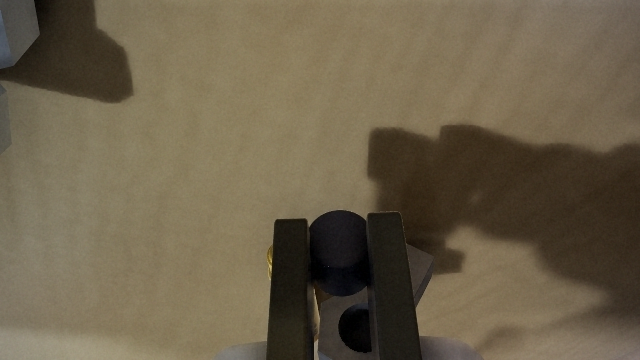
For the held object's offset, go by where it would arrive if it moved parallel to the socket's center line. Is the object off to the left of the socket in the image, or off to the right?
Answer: It's off to the left.
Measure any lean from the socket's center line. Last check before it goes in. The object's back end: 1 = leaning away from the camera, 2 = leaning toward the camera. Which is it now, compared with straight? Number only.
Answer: 2
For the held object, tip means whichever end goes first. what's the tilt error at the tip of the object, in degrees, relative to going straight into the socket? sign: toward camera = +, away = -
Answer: -5°
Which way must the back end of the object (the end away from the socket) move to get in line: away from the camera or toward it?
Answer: Away from the camera
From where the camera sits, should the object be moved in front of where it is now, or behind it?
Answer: behind
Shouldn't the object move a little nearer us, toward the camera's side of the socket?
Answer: No
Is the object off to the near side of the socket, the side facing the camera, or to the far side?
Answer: near
